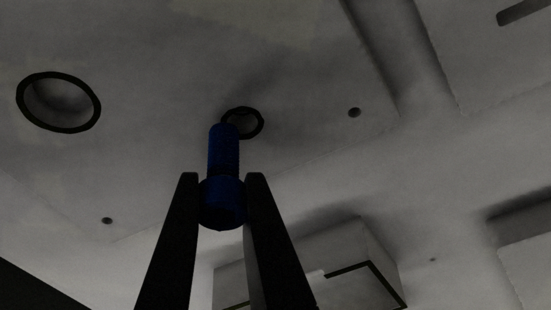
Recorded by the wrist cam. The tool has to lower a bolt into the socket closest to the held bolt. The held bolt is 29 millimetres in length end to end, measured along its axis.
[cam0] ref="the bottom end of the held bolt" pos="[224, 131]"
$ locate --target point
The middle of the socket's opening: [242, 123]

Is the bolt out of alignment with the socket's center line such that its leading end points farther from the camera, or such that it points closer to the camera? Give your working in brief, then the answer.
If it were straight, the bolt would be seen about 43° from end-on
It's seen about 46° from end-on
Its tail end leans 46 - 43 = 3° farther from the camera, so its leading end points closer to the camera
So: closer

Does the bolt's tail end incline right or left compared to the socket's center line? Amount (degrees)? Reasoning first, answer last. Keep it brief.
Leading end at [224, 131]
20 mm back along its center line: [222, 188]
If it were straight, that would be at [222, 185]
The difference has a component of 0.1 px left
At about 4.04 px/mm, that's 0.1 / 4.04 = 0.0 mm
Its tail end leans asin(0.0 / 20) = 0° that way
So: 0 degrees

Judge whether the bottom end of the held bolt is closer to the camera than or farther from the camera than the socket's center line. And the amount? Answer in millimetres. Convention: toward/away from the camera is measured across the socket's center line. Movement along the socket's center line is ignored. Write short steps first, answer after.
Leading end at [224, 131], socket at [242, 123]
Gap along the axis ≈ 4.5 mm
Pushed straight in, it lands at [224, 120]
Its miss has a component of 3.0 px closer to the camera
Scale that way ≈ 2.67 px/mm
Offset = 3.0 / 2.67 = 1.1 mm
So: closer, 1.1 mm

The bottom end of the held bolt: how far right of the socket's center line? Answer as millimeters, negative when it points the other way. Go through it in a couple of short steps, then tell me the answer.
Leading end at [224, 131], socket at [242, 123]
Gap along the axis ≈ 4.5 mm
Pushed straight in, it lands at [224, 120]
Its miss has a component of 17.7 px left
Scale that way ≈ 3.56 px/mm
Offset = 17.7 / 3.56 = 5.0 mm
So: -5.0

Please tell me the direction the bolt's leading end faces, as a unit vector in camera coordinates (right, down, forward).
[-0.04, -0.75, 0.66]
